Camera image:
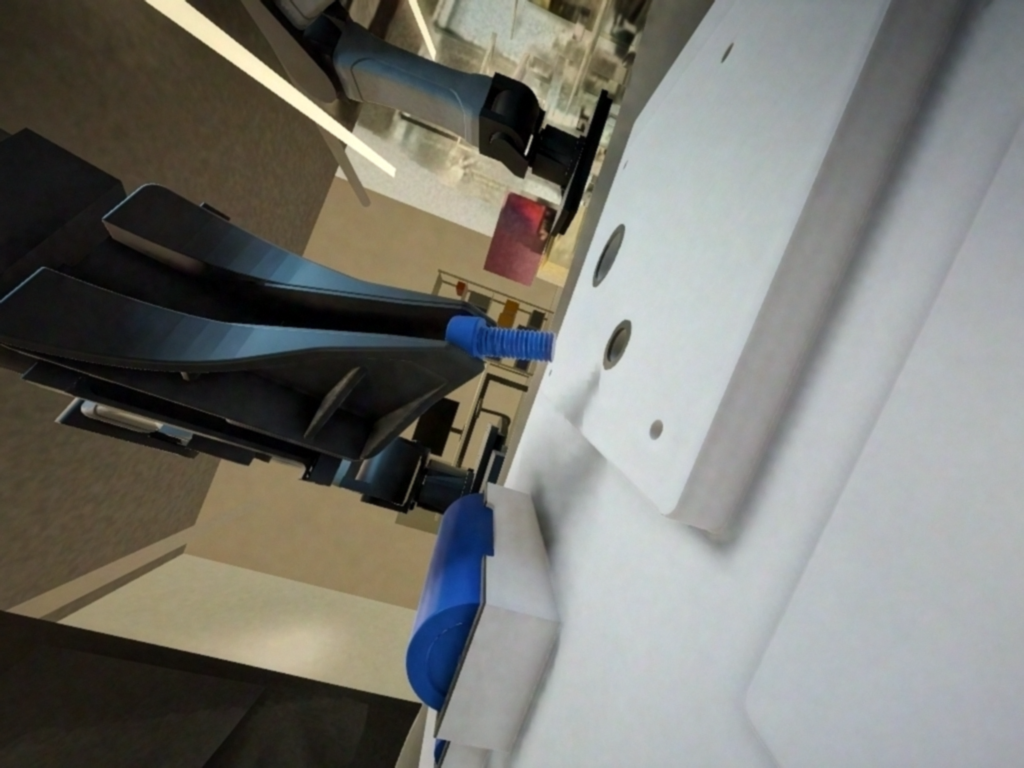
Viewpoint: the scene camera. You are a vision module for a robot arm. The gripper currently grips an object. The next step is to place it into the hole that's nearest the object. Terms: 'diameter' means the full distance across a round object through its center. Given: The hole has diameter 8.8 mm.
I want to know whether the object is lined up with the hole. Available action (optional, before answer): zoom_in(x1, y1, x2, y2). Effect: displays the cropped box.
zoom_in(410, 190, 690, 470)
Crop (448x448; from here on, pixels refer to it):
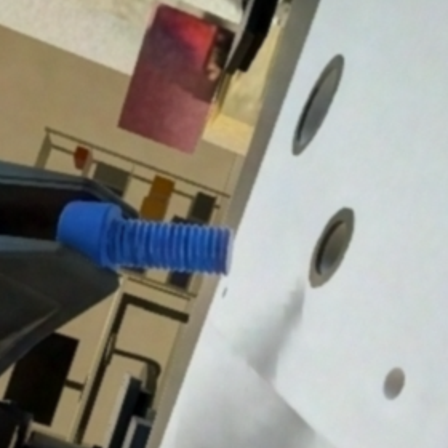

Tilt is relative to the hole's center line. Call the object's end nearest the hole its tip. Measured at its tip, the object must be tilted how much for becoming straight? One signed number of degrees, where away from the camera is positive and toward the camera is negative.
+18°

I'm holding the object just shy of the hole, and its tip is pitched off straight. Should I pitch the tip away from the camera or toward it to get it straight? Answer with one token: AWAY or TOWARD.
AWAY

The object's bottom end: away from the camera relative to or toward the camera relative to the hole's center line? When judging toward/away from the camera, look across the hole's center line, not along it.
away

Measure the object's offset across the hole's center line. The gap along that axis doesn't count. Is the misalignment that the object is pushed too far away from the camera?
Yes

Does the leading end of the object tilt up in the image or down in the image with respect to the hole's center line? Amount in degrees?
up, 15 degrees

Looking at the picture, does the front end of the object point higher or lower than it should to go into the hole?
higher
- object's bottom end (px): (229, 251)
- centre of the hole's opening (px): (330, 247)
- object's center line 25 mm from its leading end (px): (88, 239)
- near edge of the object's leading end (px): (226, 253)
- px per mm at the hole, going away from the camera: 2.4
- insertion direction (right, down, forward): [0.94, 0.32, 0.11]
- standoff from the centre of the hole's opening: 13.0 mm
